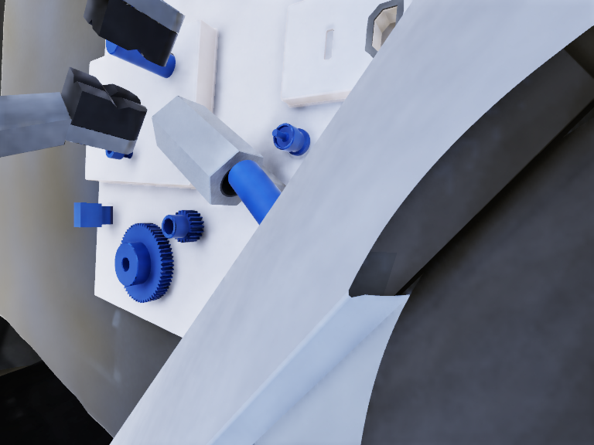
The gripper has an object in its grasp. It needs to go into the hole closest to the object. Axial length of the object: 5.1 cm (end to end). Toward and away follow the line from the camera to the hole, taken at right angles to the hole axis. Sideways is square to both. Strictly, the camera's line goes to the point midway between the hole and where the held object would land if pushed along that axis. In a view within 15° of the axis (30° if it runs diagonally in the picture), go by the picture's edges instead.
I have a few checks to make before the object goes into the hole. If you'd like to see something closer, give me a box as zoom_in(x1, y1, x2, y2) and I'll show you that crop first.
zoom_in(210, 120, 310, 220)
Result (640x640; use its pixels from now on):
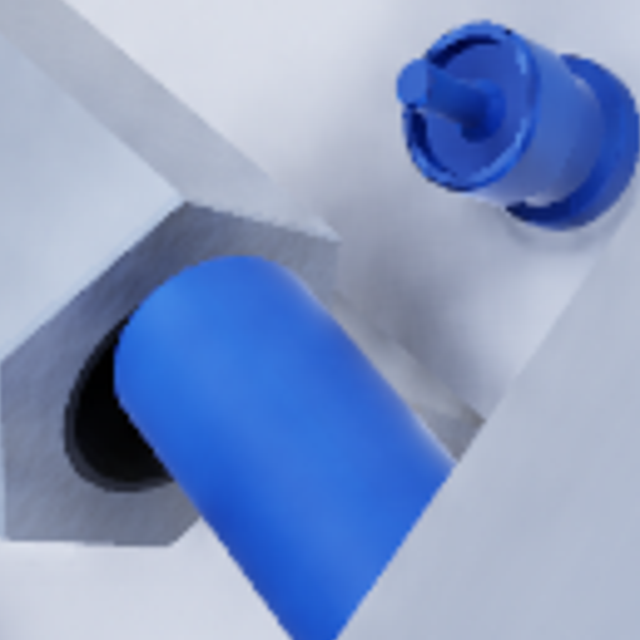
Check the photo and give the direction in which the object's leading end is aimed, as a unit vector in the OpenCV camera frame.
[-0.54, -0.66, 0.53]
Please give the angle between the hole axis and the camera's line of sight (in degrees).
52 degrees
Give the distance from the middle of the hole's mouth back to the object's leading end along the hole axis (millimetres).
4.1 mm
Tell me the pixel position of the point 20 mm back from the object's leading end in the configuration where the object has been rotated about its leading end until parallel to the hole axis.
[399, 518]
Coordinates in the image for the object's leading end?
[212, 343]
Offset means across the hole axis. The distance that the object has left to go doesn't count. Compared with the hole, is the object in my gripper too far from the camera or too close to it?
It's too close to the camera.
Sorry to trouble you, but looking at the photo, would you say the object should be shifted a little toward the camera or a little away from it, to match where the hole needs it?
away
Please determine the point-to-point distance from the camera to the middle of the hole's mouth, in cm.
14.1 cm
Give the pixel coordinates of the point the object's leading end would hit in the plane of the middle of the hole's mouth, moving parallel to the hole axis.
[176, 309]
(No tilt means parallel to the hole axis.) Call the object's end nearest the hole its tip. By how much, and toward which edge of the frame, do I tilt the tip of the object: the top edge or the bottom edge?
7° toward the bottom edge
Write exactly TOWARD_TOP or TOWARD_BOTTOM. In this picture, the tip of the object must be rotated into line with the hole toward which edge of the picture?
TOWARD_BOTTOM
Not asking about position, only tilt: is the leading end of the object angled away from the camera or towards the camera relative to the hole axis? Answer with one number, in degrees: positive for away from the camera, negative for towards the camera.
7
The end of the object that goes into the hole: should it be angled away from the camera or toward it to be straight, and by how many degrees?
Toward the camera, 7°
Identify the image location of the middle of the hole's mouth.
[175, 389]
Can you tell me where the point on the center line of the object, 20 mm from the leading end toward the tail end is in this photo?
[356, 527]
